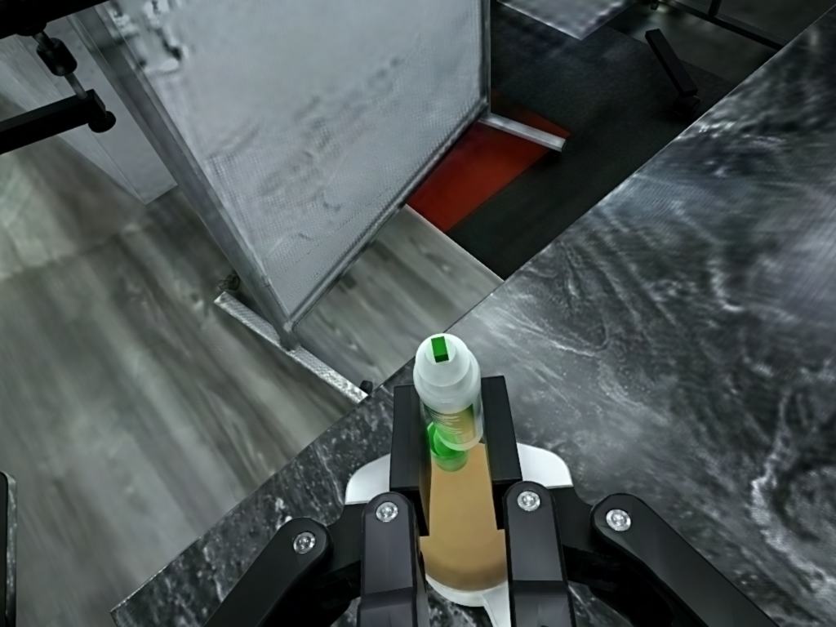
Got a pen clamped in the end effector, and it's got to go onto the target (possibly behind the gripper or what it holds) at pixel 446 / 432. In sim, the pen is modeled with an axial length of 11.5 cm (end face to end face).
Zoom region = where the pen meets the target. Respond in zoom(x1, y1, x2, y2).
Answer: zoom(390, 370, 490, 470)
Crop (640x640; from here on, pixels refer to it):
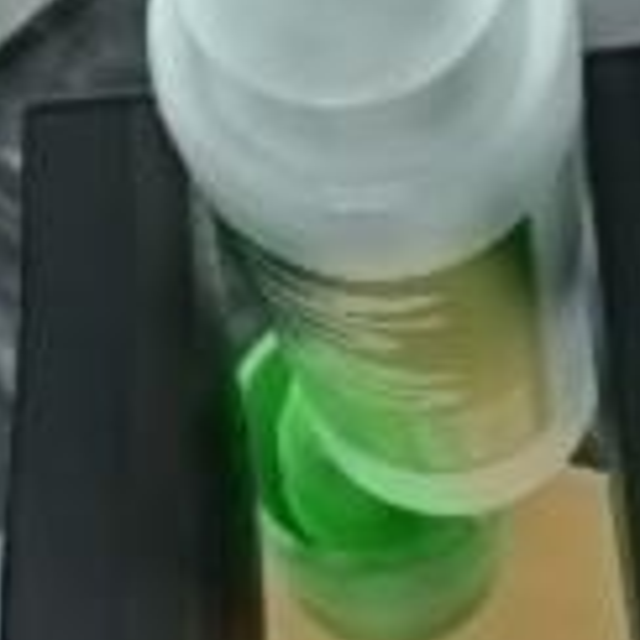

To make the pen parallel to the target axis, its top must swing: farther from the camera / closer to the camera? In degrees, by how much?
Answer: 12° farther

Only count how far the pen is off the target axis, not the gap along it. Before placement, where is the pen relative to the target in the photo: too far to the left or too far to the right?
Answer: It's too far to the right.

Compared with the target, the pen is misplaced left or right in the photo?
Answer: Right
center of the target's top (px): (358, 400)
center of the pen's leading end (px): (449, 364)
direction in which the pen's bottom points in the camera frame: [0.11, 0.33, 0.94]
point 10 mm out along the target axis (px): (345, 342)
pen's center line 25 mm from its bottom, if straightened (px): (424, 205)
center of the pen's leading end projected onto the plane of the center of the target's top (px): (452, 383)
